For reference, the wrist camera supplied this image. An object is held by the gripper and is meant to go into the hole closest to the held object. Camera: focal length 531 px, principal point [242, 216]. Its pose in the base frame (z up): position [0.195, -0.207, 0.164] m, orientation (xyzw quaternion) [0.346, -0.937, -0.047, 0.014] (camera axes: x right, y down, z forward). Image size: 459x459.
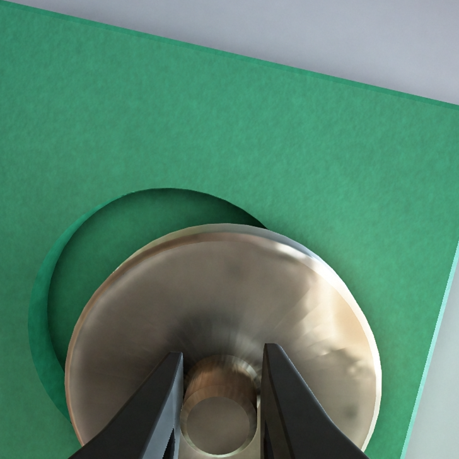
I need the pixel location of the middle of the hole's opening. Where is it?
[168, 329]

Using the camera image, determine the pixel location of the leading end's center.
[225, 363]

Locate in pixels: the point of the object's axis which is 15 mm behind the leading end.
[221, 393]

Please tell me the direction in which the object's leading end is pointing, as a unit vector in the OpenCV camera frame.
[0.02, -0.16, 0.99]

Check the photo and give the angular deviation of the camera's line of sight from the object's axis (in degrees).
25

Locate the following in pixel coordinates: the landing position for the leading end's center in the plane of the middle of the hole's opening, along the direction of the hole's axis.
[226, 355]

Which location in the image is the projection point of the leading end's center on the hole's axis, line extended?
[165, 335]

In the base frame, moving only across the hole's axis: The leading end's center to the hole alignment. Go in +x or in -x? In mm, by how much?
15 mm +x

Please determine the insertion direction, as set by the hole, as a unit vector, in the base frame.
[0.00, 0.00, -1.00]

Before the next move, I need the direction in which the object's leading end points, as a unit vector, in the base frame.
[0.03, -0.05, -1.00]

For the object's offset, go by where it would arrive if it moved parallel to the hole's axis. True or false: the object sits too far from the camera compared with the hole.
True

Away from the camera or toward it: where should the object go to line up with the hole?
Toward it

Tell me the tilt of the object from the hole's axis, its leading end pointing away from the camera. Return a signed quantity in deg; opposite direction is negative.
-4

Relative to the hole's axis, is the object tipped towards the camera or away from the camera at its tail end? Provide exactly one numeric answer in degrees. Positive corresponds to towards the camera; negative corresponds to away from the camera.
-4
